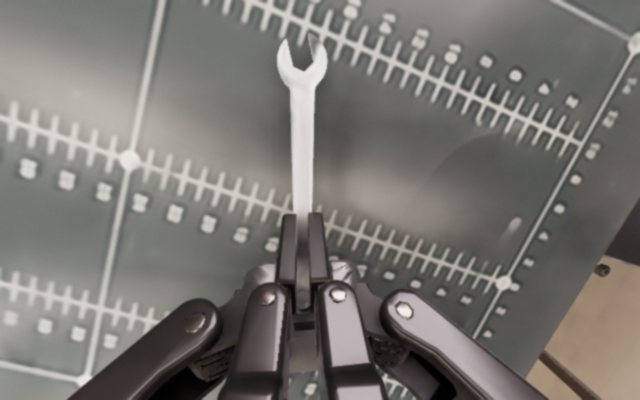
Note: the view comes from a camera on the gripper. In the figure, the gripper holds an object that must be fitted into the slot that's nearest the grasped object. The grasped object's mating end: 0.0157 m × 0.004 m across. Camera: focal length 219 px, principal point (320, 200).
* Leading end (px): (302, 311)
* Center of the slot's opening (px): (310, 325)
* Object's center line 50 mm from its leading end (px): (302, 221)
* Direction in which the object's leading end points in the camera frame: [-0.02, 0.98, 0.20]
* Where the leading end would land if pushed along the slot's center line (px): (302, 314)
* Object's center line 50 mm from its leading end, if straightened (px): (295, 221)
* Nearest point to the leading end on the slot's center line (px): (310, 322)

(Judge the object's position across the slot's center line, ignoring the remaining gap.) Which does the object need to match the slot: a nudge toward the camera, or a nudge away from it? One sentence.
It needs a nudge toward the camera.

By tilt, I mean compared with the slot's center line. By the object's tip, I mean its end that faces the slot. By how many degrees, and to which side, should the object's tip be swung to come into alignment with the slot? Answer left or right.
4 degrees, right

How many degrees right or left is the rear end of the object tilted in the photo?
4° right.

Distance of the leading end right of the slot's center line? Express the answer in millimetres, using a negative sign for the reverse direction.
-3.7

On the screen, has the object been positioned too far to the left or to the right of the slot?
It has been positioned too far to the left.
